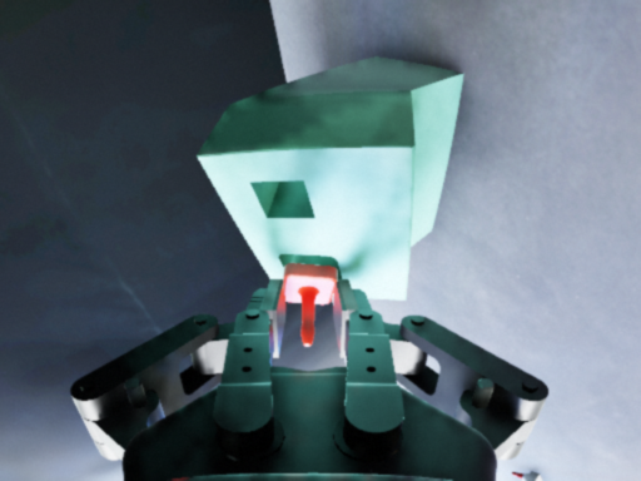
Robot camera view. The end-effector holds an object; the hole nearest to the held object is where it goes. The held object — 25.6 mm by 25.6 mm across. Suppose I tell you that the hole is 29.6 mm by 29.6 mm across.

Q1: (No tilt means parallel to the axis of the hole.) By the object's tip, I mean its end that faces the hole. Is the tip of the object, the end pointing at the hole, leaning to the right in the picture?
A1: No
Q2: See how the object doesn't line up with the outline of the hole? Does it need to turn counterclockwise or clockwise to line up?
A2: counterclockwise
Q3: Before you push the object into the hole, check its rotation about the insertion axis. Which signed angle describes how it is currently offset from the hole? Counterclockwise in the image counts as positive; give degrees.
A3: -19°
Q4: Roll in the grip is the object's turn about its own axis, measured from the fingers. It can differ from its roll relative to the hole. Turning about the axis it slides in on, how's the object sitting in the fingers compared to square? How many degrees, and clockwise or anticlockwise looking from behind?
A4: 7 degrees clockwise
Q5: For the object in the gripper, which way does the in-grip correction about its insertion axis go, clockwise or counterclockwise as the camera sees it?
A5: counterclockwise
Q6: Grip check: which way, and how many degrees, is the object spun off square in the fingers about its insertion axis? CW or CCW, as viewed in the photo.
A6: CW 7°
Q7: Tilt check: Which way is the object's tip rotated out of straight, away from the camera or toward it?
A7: The tip is rotated 8° away from the camera.
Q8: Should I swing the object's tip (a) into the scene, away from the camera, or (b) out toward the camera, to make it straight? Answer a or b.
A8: b
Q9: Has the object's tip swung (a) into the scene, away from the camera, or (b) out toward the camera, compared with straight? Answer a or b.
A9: a
